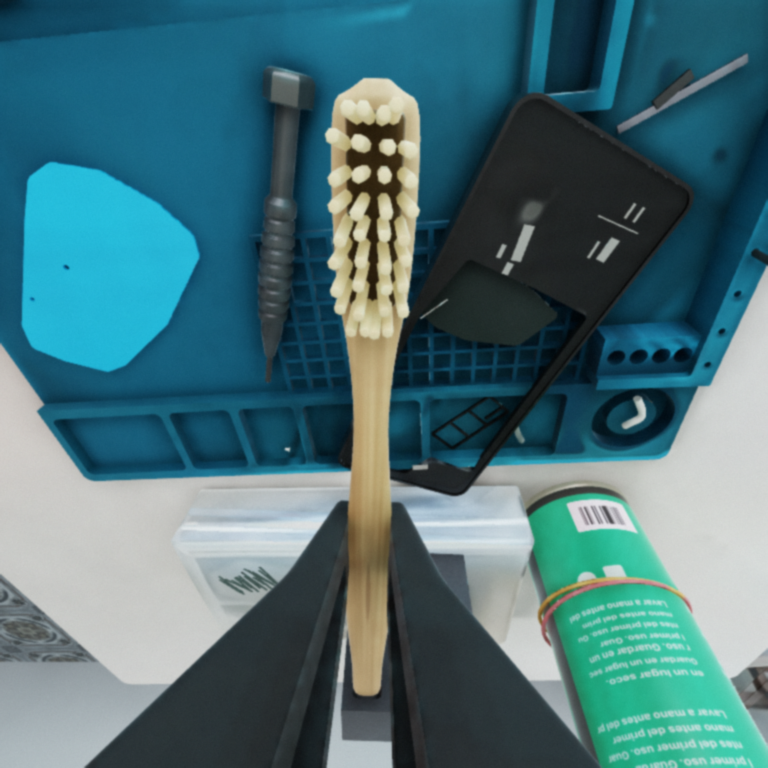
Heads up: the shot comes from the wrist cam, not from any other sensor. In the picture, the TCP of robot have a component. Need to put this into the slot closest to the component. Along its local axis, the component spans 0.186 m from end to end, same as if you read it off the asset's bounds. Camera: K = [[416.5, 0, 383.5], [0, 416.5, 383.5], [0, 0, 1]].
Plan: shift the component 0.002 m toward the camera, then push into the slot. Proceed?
No. That move goes the wrong way. Move the component 0.002 m away from the camera. Then push it straight in.
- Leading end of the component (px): (366, 691)
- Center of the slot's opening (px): (367, 690)
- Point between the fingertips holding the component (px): (370, 519)
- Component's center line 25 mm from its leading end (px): (367, 663)
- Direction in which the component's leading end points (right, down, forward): [-0.03, 0.82, 0.58]
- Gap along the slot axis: 0.006 m
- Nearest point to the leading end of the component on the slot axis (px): (367, 684)
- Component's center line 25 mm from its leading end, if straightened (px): (368, 664)
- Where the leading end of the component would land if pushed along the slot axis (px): (366, 697)
